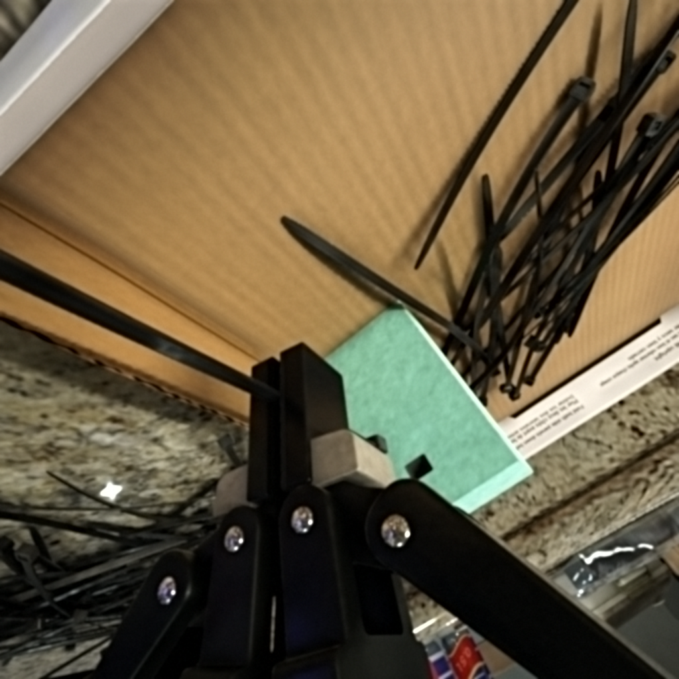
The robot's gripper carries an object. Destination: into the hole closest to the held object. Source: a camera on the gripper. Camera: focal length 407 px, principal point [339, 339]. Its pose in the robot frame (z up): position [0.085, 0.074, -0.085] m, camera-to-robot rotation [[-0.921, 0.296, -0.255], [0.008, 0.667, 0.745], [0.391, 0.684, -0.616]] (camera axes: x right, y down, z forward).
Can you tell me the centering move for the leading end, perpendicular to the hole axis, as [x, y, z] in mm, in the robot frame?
[-1.3, -0.9, 3.2]
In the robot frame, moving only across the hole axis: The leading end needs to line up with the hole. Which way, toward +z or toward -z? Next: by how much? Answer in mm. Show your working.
Move toward the bottom of the picture ≈ 0.6 mm, along [0.67, 0.44, 0.59]
Move further from the camera ≈ -3.5 mm, along [0.50, 0.33, -0.81]
z: 0.6 × 0.59 + -3.5 × -0.81 = 3.2 mm
Answer: 3.2 mm +z
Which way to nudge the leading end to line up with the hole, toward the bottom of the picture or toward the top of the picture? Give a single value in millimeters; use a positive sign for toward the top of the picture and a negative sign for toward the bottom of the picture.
-0.6
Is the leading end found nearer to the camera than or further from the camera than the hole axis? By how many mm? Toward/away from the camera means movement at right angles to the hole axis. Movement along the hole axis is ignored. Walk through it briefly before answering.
Leading end at [379, 449], hole at [418, 467]
Gap along the axis ≈ 29.7 mm
Pushed straight in, it lands at [411, 463]
Its miss has a component of 8.3 px further from the camera
Scale that way ≈ 2.38 px/mm
Offset = 8.3 / 2.38 = 3.5 mm
Answer: 3.5 mm further
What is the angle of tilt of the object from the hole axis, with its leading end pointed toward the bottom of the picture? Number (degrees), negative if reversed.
+3
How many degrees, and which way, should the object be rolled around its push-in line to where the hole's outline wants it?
16° counterclockwise.
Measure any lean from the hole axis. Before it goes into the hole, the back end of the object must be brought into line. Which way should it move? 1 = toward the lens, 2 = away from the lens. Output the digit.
1
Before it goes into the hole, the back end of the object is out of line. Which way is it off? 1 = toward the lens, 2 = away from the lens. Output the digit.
2
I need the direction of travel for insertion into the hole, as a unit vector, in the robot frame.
[-0.55, 0.84, 0.00]
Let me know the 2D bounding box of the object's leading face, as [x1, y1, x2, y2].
[369, 439, 390, 459]
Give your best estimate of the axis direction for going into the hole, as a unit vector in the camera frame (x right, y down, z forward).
[0.51, 0.39, 0.76]
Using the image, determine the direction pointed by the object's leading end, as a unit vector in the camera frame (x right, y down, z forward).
[0.53, 0.44, 0.72]
